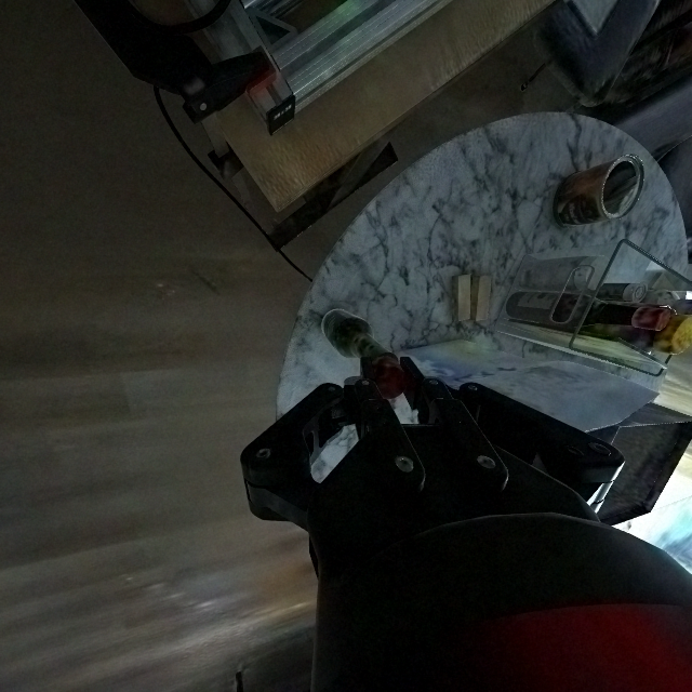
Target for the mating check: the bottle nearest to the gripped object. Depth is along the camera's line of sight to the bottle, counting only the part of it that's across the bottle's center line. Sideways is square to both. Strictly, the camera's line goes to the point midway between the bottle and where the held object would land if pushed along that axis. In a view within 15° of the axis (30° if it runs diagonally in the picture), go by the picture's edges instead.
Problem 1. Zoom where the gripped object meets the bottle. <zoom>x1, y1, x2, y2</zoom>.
<zoom>320, 310, 430, 420</zoom>
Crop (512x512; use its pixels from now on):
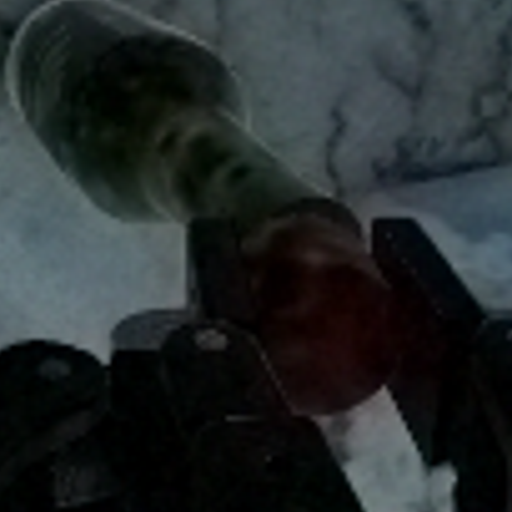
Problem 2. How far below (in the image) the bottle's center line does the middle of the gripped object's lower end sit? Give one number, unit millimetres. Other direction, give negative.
5.0
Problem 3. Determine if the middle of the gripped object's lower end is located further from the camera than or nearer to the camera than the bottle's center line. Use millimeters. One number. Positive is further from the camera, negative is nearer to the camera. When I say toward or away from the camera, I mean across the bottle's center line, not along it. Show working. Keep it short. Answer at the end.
Leading end at [297, 287], bottle at [308, 256]
Gap along the axis ≈ 11.1 mm
Pushed straight on, it lands at [270, 262]
Its miss has a component of 25.4 px nearer to the camera
Scale that way ≈ 5.12 px/mm
Offset = 25.4 / 5.12 = 5.0 mm
Final answer: -5.0
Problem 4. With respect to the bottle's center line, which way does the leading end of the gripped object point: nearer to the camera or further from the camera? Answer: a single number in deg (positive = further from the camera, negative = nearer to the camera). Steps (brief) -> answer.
Leading end at [297, 287]
10 mm back along its center line: [309, 317]
If it were straight, that would be at [325, 312]
The difference has a component of 7.5 px nearer to the camera
At about 5.65 px/mm, that's 7.5 / 5.65 = 1.3 mm
Its tail end leans asin(1.3 / 10) = 7° that way, so its leading end points further from the camera
Final answer: 7
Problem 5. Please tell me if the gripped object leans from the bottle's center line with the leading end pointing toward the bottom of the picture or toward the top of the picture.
Up
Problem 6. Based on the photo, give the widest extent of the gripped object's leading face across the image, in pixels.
156
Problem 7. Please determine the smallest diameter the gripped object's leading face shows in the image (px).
140
